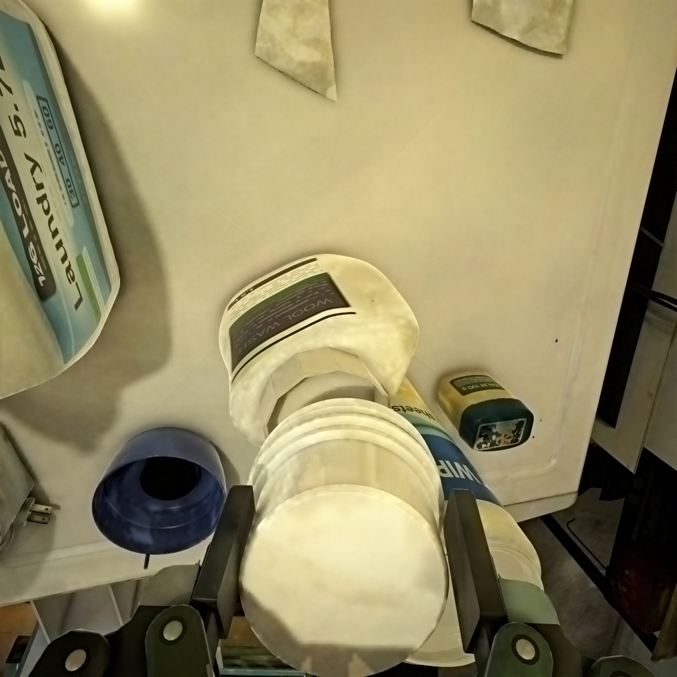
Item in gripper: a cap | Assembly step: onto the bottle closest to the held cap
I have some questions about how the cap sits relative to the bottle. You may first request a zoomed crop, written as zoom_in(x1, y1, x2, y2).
zoom_in(110, 290, 490, 670)
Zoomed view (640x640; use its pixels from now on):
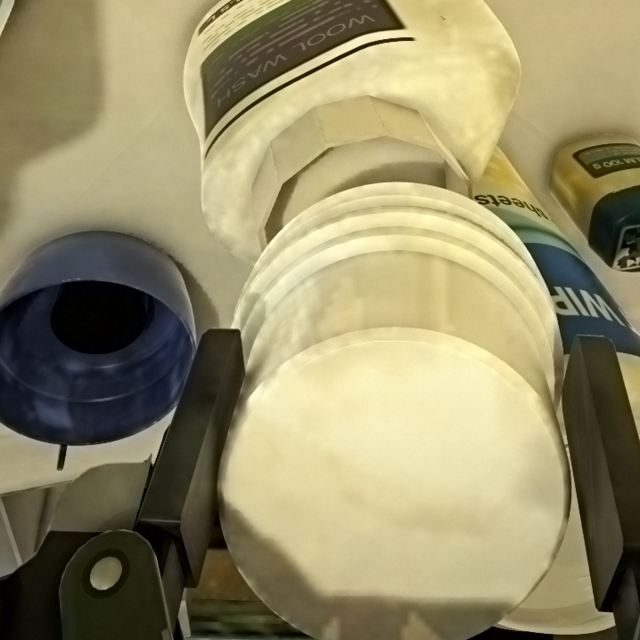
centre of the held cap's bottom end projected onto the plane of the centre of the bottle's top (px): (362, 231)
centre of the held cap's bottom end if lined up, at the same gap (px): (403, 324)

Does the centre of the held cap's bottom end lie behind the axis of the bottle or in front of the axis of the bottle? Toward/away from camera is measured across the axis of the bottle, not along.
in front

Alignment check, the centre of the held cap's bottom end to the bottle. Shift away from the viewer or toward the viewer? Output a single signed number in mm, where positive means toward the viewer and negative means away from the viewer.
-1
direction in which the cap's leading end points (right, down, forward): [0.01, -0.14, 0.99]
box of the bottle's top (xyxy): [258, 133, 475, 321]
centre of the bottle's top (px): (370, 231)

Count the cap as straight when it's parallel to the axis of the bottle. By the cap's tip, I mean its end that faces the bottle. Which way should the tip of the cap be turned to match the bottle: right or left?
Left

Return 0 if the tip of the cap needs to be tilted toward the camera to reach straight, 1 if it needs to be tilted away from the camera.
0

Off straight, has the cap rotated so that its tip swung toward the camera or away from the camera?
Away from the camera
